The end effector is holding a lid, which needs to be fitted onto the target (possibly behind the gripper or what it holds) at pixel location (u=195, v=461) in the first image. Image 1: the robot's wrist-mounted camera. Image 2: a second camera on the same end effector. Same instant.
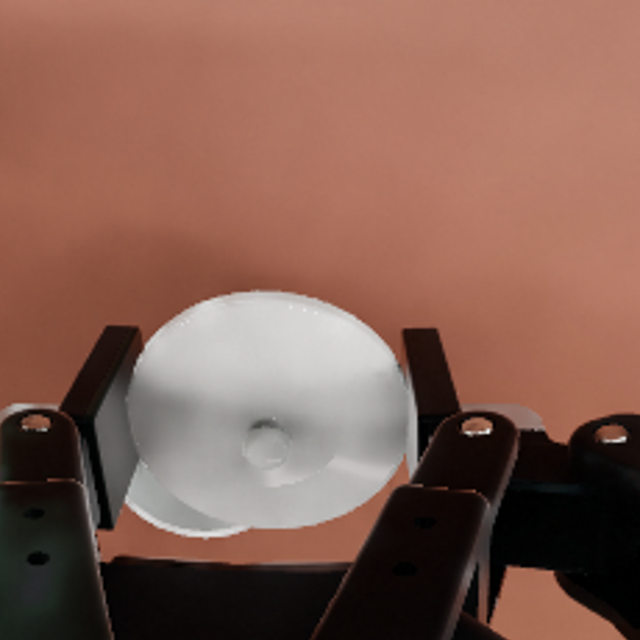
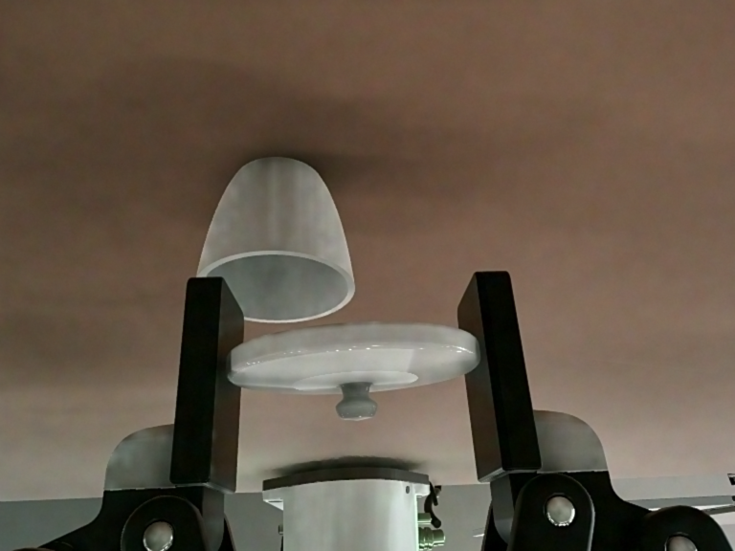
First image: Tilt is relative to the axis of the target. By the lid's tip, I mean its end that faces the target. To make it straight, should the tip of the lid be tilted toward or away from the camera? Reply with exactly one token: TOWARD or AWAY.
AWAY
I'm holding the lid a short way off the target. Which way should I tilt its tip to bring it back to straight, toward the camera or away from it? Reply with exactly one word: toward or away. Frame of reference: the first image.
away
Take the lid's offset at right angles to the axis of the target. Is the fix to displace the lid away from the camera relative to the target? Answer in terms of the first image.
Yes
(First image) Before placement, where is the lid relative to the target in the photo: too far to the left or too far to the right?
It's too far to the right.
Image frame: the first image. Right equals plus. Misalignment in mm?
12.3 mm
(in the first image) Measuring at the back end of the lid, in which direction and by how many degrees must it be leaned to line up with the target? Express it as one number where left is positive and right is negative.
+3°
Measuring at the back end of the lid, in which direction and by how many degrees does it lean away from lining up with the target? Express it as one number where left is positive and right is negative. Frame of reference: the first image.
-3°
